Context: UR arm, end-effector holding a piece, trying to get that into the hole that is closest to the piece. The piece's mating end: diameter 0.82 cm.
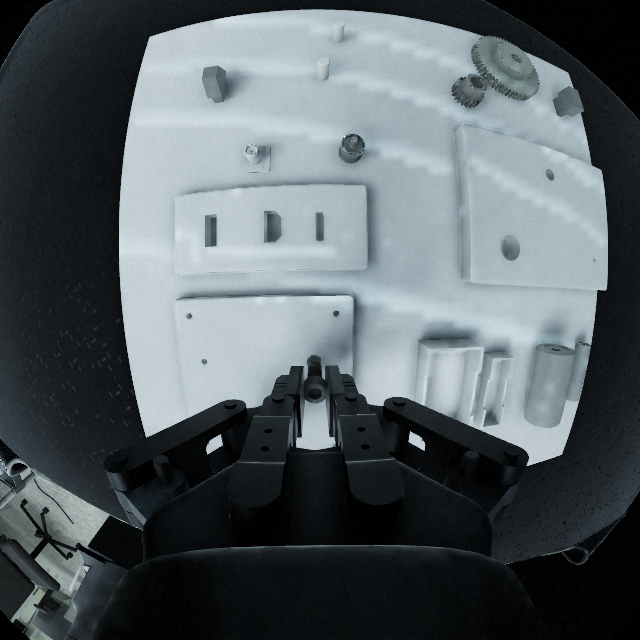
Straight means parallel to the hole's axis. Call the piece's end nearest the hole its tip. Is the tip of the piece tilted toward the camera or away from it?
toward

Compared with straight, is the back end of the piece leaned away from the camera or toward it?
Away from the camera

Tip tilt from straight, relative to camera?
10° toward the camera.

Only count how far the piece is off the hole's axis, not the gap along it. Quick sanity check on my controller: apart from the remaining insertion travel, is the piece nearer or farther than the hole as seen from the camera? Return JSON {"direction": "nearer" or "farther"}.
{"direction": "farther"}

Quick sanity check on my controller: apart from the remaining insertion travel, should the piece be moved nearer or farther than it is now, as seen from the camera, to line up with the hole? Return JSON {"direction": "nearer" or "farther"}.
{"direction": "nearer"}
